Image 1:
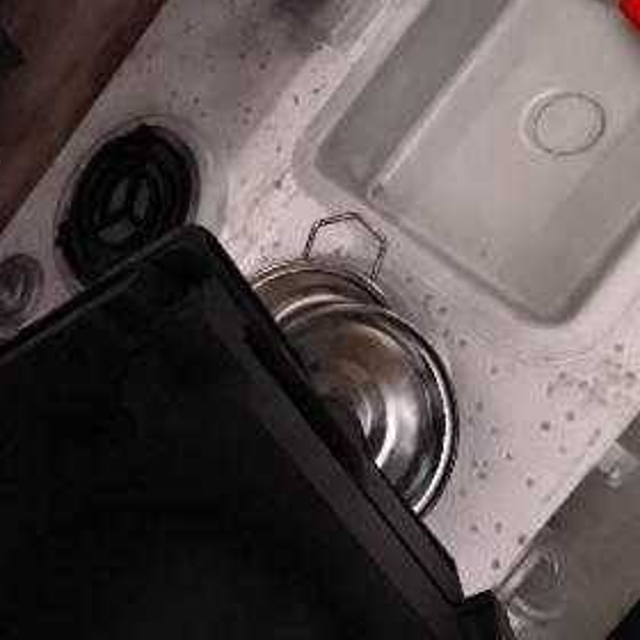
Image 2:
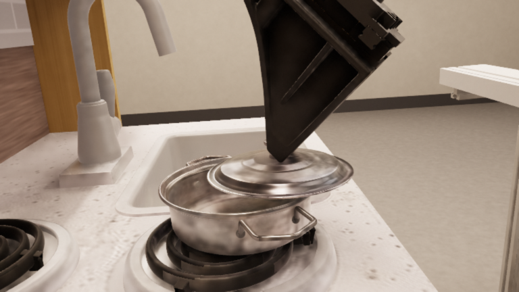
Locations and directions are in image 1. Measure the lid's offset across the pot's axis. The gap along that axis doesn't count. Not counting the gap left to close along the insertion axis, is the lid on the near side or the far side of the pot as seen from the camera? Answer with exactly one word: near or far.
near
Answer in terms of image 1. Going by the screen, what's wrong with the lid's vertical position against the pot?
It's low
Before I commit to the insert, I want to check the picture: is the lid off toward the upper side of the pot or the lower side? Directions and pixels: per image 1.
It's off toward the lower side in the picture.
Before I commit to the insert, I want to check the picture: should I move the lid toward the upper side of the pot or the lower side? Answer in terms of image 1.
Move it toward the upper side in the picture.
